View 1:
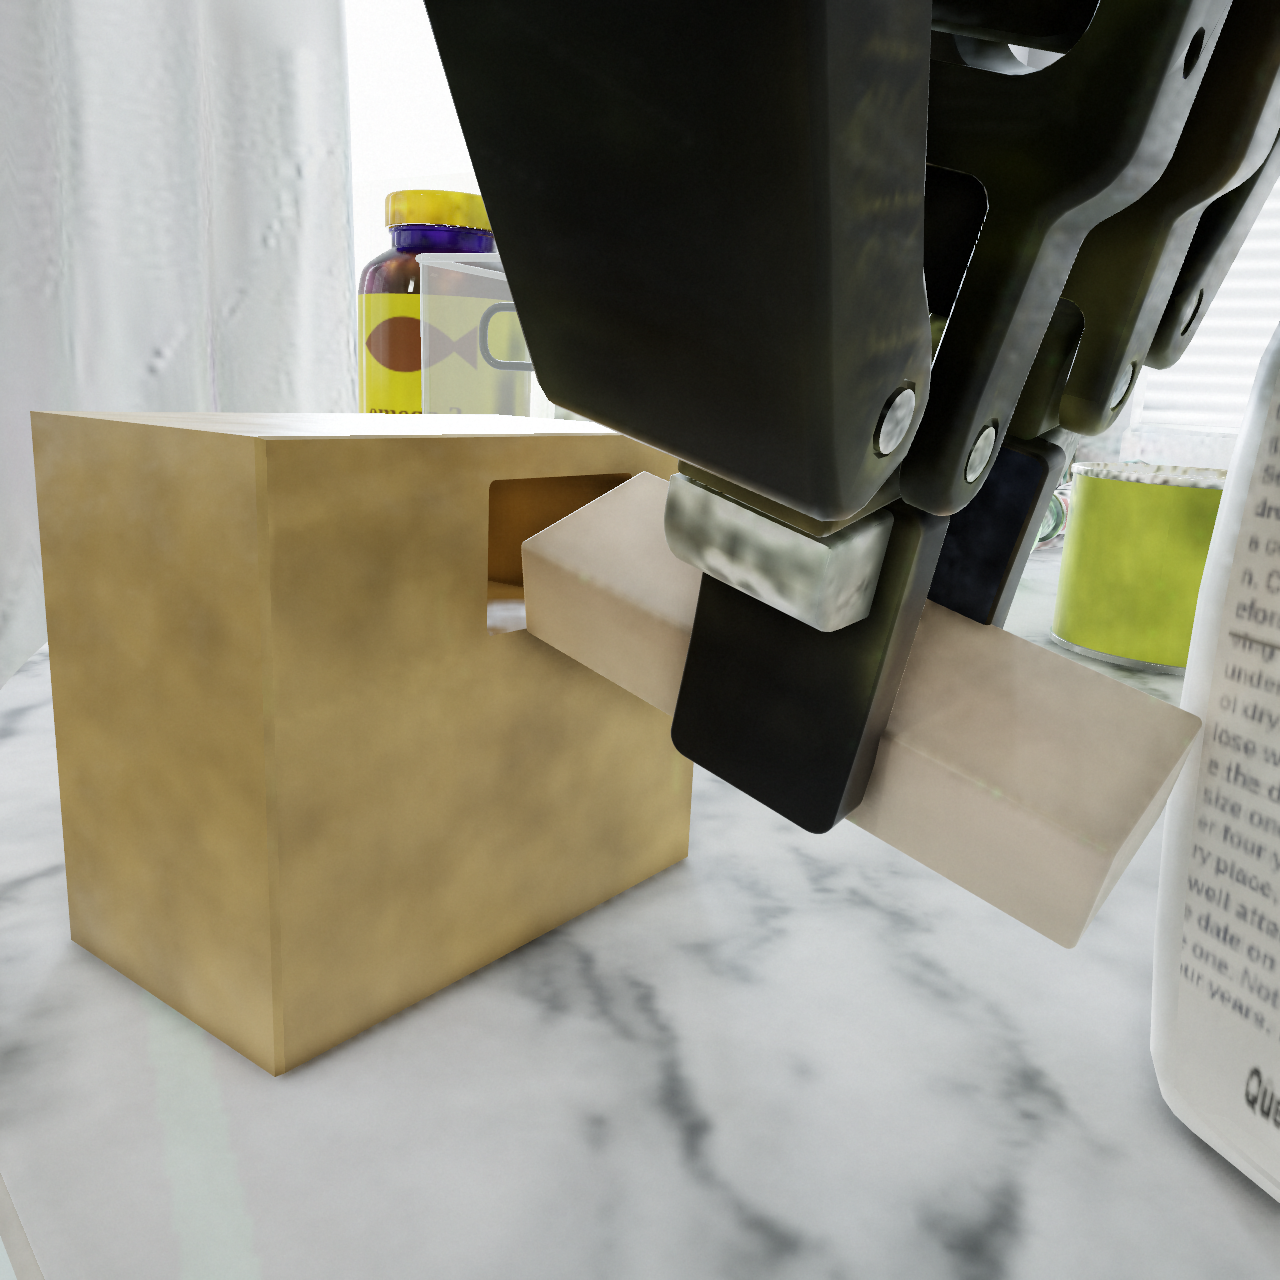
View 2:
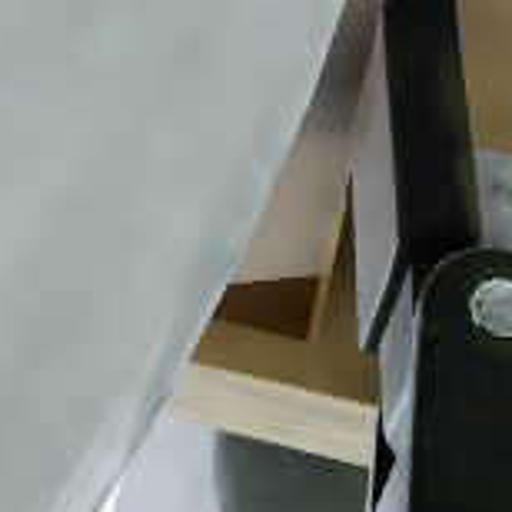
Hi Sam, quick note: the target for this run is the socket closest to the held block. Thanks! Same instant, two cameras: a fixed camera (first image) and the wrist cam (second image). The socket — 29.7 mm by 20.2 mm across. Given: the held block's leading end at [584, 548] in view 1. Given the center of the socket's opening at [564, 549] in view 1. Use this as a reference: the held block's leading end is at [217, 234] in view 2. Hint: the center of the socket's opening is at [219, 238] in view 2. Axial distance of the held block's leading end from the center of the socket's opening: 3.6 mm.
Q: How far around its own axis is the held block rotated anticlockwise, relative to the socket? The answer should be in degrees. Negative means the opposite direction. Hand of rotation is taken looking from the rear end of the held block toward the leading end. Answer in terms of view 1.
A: 21
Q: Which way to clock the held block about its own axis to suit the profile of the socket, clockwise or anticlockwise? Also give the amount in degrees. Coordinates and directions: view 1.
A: clockwise, 21°
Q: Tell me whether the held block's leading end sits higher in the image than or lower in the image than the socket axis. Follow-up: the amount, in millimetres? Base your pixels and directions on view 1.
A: higher, 1 mm
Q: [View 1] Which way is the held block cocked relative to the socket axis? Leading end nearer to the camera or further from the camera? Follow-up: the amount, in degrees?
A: nearer, 3°
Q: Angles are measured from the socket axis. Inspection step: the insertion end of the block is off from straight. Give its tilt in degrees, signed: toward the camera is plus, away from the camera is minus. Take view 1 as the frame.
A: 3°
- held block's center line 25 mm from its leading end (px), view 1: [731, 623]
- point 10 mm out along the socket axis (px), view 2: [220, 214]
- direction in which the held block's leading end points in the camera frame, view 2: [-0.09, 0.67, 0.74]
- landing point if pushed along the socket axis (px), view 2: [217, 242]
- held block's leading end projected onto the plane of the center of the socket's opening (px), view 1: [564, 545]
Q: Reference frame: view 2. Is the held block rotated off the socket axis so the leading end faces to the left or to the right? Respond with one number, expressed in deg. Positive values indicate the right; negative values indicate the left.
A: -2
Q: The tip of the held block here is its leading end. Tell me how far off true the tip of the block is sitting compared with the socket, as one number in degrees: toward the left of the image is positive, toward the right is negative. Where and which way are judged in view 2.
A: 2°
